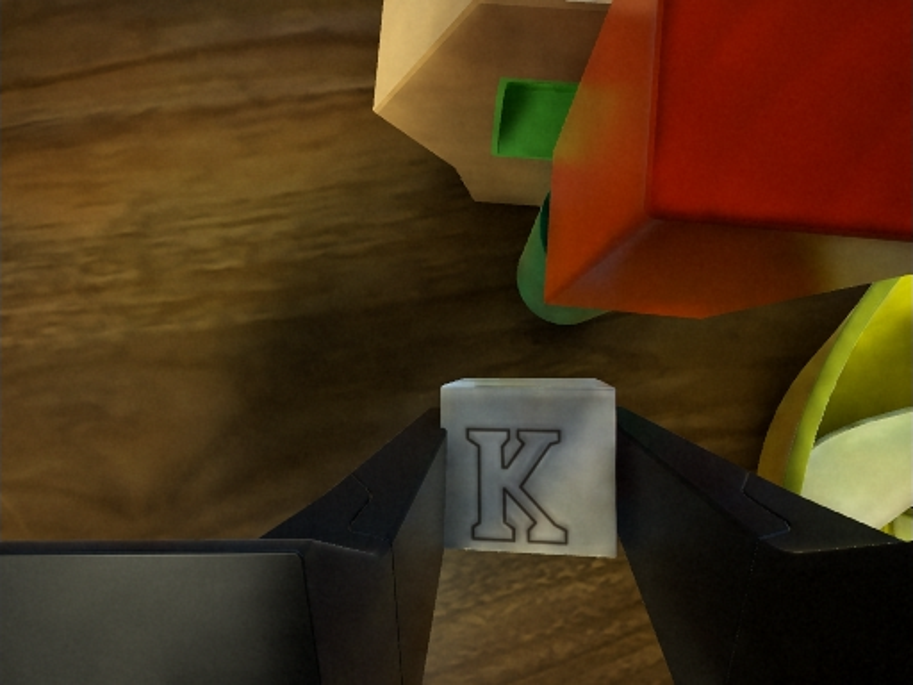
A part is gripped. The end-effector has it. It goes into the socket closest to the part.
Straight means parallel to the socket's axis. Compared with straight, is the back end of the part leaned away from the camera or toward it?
Away from the camera
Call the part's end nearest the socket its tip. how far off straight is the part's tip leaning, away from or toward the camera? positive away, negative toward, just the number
-3°
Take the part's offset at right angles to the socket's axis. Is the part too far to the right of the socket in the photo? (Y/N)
N
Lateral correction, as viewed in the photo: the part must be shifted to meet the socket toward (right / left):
Right
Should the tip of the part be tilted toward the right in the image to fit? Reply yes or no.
yes
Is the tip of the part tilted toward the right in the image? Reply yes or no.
no
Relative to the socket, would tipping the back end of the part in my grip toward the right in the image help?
No
